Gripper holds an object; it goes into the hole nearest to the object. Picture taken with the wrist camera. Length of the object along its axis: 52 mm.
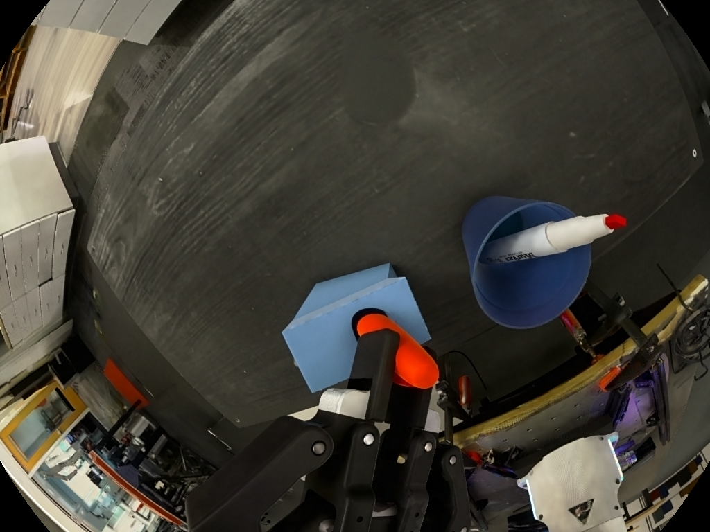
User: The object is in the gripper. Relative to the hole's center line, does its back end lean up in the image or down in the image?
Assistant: down
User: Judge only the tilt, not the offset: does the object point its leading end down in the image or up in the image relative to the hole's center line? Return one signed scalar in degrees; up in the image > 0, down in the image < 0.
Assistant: 13
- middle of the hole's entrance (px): (375, 328)
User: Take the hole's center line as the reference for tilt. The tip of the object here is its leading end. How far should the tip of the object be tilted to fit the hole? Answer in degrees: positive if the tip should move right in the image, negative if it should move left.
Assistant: +14°
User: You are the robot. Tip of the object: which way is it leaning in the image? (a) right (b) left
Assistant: b
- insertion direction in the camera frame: [-0.09, 0.06, 0.99]
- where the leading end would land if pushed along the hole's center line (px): (374, 328)
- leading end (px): (375, 330)
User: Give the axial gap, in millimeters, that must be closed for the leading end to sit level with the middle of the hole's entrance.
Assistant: Unclear when looking along the axis: about 2 to 18 mm. A look from the side would settle it.
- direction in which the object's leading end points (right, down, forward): [-0.32, -0.17, 0.93]
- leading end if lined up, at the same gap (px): (376, 330)
